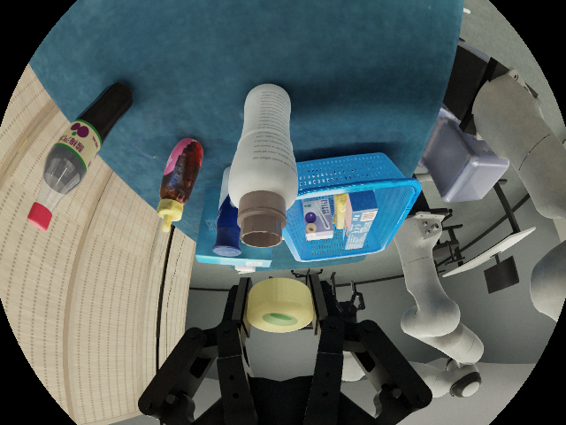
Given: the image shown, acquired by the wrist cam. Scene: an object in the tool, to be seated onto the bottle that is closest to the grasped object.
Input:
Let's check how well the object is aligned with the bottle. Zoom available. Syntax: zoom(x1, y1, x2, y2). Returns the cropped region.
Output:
zoom(200, 190, 360, 350)
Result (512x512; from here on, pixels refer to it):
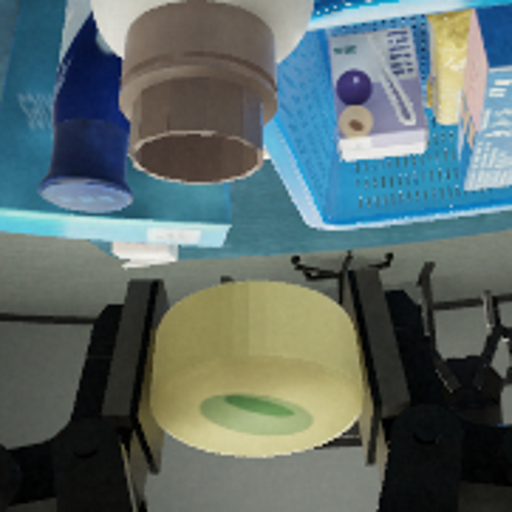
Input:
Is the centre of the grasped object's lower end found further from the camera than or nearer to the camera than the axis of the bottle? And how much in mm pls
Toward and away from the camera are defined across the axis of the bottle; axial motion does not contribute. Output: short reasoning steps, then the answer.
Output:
Leading end at (255, 339), bottle at (197, 160)
Gap along the axis ≈ 47.0 mm
Pushed straight on, it lands at (252, 131)
Its miss has a component of 29.2 px nearer to the camera
Scale that way ≈ 1.71 px/mm
Offset = 29.2 / 1.71 = 17.1 mm
=> 17.1 mm nearer
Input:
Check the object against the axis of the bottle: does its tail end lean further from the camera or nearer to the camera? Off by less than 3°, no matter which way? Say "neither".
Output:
nearer
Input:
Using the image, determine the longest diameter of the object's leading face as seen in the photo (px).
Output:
197
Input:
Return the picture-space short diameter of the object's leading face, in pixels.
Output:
111
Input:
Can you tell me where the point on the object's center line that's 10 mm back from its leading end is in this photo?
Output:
(256, 380)
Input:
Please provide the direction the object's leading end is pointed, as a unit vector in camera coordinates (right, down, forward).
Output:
[-0.03, -0.53, 0.85]
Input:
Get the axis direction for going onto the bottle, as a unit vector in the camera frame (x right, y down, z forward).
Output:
[-0.02, -0.86, 0.51]
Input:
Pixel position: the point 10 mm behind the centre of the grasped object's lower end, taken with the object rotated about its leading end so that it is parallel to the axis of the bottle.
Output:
(256, 387)
